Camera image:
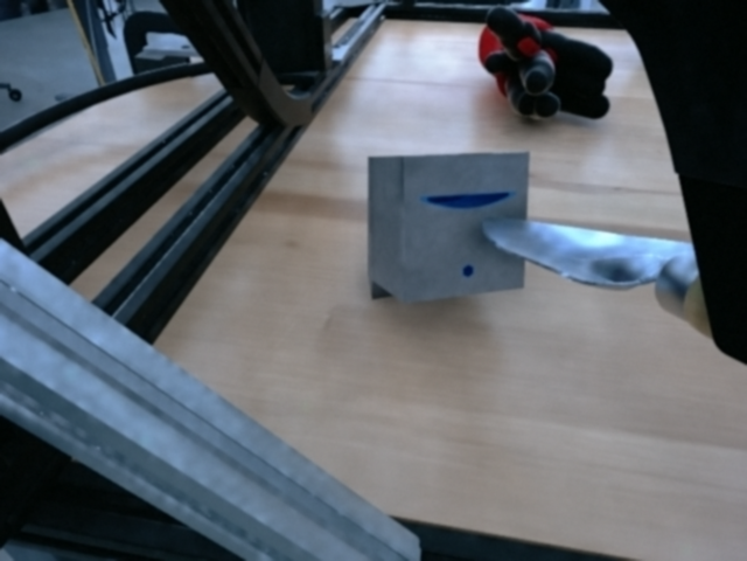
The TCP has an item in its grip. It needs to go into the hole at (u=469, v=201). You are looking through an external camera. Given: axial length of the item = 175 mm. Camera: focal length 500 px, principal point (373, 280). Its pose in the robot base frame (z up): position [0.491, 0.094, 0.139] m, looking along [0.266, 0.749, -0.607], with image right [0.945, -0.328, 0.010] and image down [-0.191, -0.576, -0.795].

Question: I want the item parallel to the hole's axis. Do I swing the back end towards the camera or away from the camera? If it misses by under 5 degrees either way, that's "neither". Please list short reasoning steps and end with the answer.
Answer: Leading end at (488, 217)
50 mm back along its center line: (586, 260)
If it were straight, that would be at (586, 237)
The difference has a component of 7.2 px away from the camera
At about 2.99 px/mm, that's 7.2 / 2.99 = 2.4 mm
Its back end leans asin(2.4 / 50) = 3° that way, so its leading end points towards the camera
=> neither
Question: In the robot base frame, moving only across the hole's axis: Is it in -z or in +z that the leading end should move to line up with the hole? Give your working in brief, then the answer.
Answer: Move down in the image ≈ -4.5 mm, along [-0.30, -0.37, -0.88]
Move away from the camera ≈ -9.0 mm, along [0.95, -0.12, -0.28]
z: -4.5 × -0.88 + -9.0 × -0.28 = 6.5 mm
=> +z
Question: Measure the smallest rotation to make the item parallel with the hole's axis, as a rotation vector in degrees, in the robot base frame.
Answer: [-7, 0, -1]
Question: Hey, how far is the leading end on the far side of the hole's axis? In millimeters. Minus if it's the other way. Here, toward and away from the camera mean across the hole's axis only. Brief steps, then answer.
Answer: Leading end at (488, 217), hole at (469, 201)
Gap along the axis ≈ 0.2 mm
Pushed straight in, it lands at (488, 217)
Its miss has a component of 22.3 px away from the camera
Scale that way ≈ 2.47 px/mm
Offset = 22.3 / 2.47 = 9.0 mm
=> 9.0
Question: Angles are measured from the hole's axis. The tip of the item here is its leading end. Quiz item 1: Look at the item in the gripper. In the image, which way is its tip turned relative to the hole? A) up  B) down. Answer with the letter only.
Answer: A
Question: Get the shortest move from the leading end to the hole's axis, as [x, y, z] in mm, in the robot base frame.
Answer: [-7.2, 2.7, 6.5]
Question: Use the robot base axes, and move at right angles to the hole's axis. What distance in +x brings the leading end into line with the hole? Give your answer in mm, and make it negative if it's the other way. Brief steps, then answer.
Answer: Move down in the image ≈ -4.5 mm, along [-0.30, -0.37, -0.88]
Move away from the camera ≈ -9.0 mm, along [0.95, -0.12, -0.28]
x: -4.5 × -0.3 + -9.0 × 0.95 = -7.2 mm
=> -7.2
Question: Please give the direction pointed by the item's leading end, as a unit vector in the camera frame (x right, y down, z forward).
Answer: [-0.33, -0.34, 0.88]
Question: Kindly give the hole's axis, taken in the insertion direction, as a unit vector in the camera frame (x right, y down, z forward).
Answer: [-0.31, -0.22, 0.93]
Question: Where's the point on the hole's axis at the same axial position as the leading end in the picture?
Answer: (469, 201)
